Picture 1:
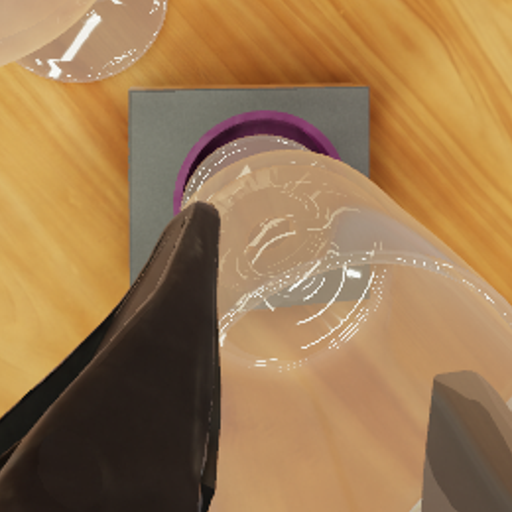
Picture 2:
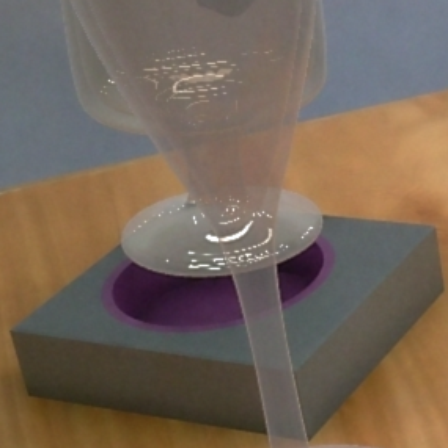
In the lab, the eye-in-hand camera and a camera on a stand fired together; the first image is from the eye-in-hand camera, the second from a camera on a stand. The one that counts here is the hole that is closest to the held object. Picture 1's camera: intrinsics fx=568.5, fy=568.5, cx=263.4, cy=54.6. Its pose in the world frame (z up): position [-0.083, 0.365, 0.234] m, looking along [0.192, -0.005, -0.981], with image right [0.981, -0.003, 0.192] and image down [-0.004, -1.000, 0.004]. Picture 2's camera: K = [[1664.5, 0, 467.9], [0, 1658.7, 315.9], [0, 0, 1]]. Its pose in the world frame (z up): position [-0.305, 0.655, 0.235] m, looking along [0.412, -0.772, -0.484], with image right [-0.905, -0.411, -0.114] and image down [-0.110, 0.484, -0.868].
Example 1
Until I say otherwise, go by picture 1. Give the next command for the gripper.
Tilt the held object's rear end 2 deg right and 4 deg up in the image, pivoting on its leading end. Move the held object 0.0035 m right. Then push it straight in.
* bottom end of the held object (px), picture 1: [260, 211]
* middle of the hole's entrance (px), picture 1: [263, 199]
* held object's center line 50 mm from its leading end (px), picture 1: [287, 274]
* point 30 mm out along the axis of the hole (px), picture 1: [280, 222]
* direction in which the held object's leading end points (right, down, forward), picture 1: [-0.15, -0.07, 0.99]
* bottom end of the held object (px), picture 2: [223, 236]
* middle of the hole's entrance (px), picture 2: [218, 273]
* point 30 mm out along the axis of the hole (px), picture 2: [198, 179]
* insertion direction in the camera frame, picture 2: [0.11, 0.87, 0.48]
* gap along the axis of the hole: 0.0116 m
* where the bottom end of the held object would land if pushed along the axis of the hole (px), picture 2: [231, 272]
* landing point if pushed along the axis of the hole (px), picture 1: [254, 203]
